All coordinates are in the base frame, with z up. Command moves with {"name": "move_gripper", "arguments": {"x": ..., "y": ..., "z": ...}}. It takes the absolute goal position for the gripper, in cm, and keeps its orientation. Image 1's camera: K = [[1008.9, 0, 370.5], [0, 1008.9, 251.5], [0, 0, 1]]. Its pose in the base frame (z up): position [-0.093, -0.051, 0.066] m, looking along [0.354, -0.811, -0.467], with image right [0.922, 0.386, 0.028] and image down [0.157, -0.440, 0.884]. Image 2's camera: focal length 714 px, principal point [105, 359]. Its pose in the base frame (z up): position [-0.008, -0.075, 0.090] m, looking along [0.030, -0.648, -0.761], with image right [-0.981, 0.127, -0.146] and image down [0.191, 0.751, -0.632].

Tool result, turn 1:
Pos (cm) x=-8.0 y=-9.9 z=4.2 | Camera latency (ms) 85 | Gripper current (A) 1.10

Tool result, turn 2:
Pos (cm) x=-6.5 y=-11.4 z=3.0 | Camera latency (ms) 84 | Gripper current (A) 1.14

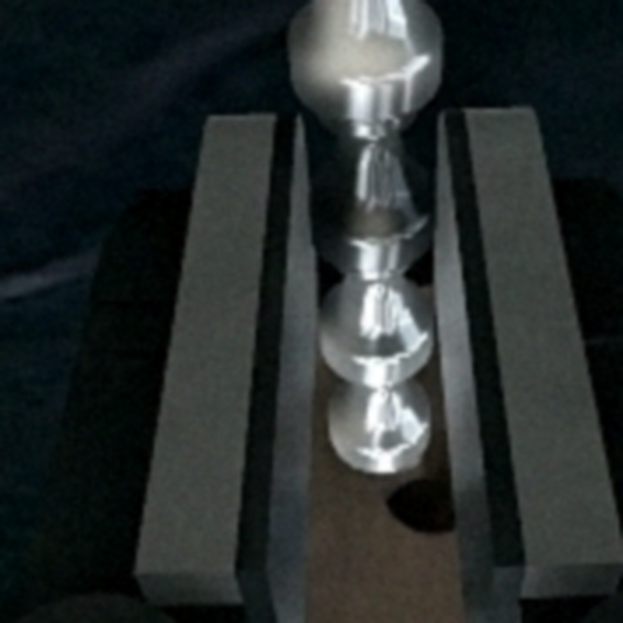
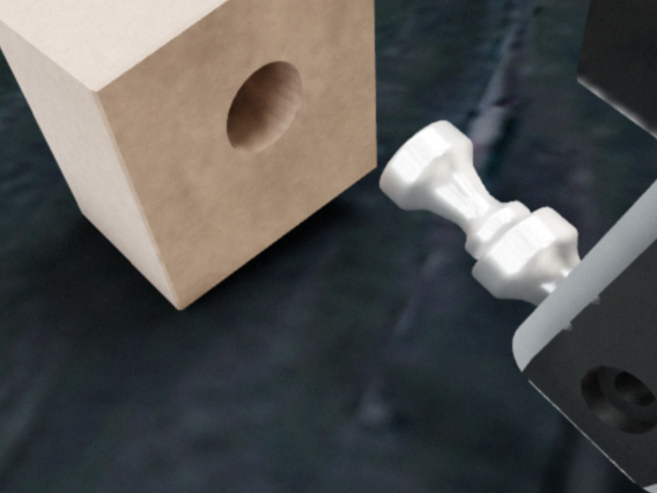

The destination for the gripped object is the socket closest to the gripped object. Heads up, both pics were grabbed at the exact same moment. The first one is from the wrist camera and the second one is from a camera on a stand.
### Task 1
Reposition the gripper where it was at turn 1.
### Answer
{"name": "move_gripper", "arguments": {"x": -8.0, "y": -9.9, "z": 4.2}}
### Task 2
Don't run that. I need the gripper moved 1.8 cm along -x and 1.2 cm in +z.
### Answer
{"name": "move_gripper", "arguments": {"x": -8.3, "y": -11.4, "z": 4.2}}
